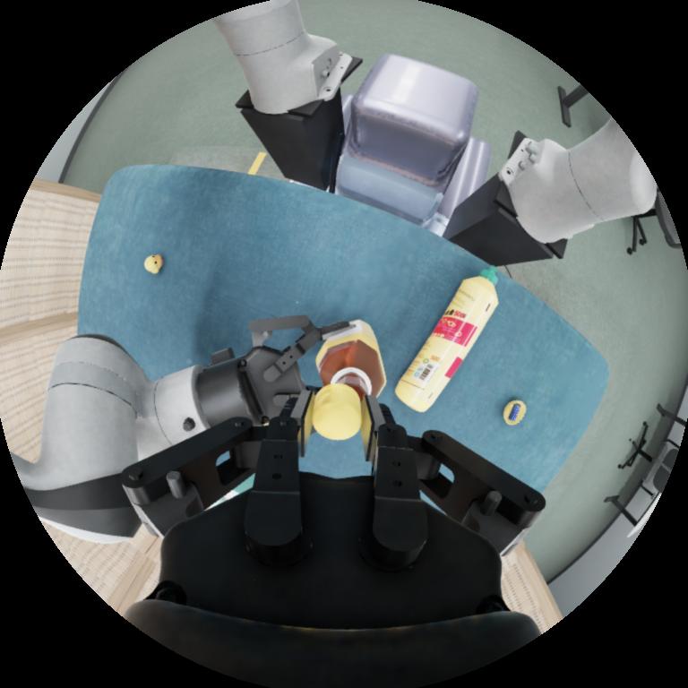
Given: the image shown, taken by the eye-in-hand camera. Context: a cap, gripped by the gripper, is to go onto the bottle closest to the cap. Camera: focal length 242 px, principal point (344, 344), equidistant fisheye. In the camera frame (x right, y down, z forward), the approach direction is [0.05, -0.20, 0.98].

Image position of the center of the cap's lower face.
(338, 402)
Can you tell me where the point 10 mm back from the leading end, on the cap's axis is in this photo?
(338, 412)
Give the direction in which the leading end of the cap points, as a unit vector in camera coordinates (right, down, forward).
[0.00, -0.38, 0.92]
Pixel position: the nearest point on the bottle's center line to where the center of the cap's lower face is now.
(349, 402)
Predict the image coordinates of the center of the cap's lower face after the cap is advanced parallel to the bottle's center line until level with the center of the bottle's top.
(338, 400)
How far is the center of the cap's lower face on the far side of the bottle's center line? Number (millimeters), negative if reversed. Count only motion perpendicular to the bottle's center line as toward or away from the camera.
1.1
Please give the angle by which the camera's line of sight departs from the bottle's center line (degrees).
25
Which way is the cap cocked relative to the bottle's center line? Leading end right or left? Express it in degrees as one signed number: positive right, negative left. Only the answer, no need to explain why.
-4
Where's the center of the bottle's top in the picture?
(350, 400)
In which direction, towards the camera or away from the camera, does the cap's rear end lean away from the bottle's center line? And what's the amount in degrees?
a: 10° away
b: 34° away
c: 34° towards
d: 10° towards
a
